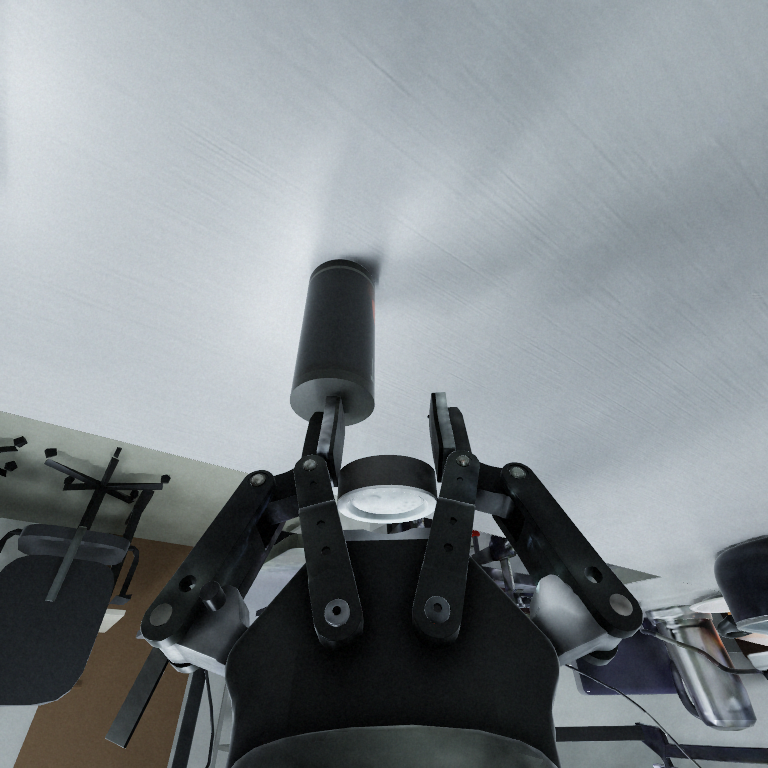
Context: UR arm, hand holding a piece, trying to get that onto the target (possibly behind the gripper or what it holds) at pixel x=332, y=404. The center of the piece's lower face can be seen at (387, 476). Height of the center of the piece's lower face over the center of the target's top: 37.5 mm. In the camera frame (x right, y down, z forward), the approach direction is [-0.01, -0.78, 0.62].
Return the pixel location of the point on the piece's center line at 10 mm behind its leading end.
(387, 500)

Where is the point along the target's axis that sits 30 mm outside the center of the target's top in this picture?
(327, 461)

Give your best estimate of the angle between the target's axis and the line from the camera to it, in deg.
54.8°

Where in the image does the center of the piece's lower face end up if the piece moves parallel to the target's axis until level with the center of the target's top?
(385, 404)

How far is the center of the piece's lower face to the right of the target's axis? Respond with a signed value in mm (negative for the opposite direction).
25.3

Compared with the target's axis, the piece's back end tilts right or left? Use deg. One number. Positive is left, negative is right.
-0.1

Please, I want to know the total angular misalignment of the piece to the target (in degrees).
1.4°
